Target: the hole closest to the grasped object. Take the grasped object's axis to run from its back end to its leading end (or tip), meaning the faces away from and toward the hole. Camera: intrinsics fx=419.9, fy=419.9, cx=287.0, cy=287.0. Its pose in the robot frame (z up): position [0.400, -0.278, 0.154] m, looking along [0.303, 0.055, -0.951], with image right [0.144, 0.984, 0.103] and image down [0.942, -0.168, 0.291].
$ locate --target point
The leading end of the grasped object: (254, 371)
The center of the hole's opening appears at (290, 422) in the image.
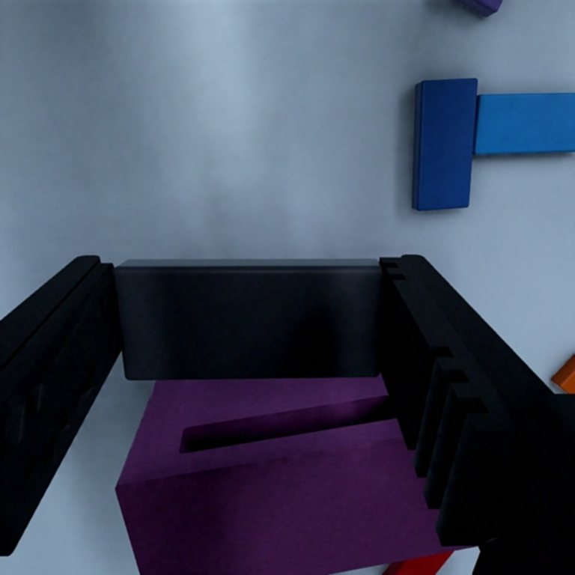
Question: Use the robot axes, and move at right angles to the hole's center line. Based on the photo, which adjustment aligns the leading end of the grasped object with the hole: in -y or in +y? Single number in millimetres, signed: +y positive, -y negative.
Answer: 5.3
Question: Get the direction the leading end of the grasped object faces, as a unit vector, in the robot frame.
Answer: [0.99, -0.15, 0.00]
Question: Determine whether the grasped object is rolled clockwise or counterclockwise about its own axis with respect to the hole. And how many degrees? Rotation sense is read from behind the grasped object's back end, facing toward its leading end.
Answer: clockwise, 4 degrees
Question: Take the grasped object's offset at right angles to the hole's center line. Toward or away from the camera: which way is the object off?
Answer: Toward the camera
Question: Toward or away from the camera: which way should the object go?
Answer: Away from the camera
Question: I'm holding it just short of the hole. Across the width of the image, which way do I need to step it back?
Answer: To the right.
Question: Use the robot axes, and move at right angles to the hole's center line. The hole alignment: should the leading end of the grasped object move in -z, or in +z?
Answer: -z
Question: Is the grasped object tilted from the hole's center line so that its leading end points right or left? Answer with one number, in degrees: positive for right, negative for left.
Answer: -7
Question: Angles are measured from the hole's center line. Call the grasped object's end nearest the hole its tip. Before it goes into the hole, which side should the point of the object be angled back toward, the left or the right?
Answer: It should be angled back toward the right.
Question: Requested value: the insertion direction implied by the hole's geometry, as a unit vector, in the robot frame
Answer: [1.00, -0.03, 0.00]
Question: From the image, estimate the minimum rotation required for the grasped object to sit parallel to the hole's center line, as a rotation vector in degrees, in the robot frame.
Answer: [0, 0, 7]
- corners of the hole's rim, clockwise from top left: (183, 427), (389, 394), (403, 417), (178, 454)
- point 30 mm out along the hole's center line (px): (272, 283)
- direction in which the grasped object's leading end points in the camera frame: [-0.01, 0.96, 0.29]
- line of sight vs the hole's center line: 55 degrees
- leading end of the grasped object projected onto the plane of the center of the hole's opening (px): (266, 451)
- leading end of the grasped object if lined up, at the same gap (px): (280, 348)
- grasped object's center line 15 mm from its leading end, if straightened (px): (242, 290)
